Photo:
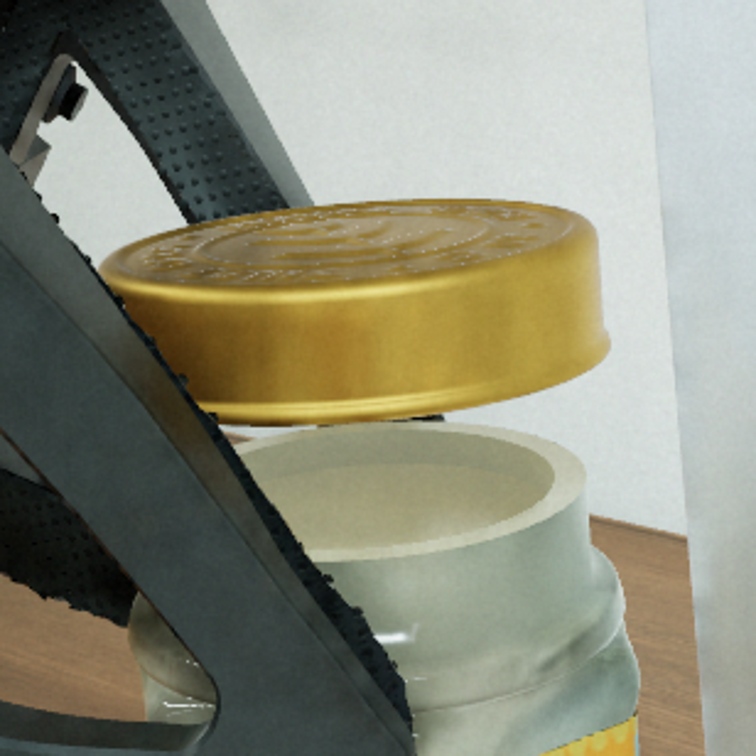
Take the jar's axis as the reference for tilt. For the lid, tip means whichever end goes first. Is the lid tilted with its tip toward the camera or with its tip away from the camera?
It's tilted 3° with its tip toward the camera.

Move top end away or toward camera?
toward

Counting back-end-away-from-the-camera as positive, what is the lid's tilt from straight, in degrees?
3 degrees
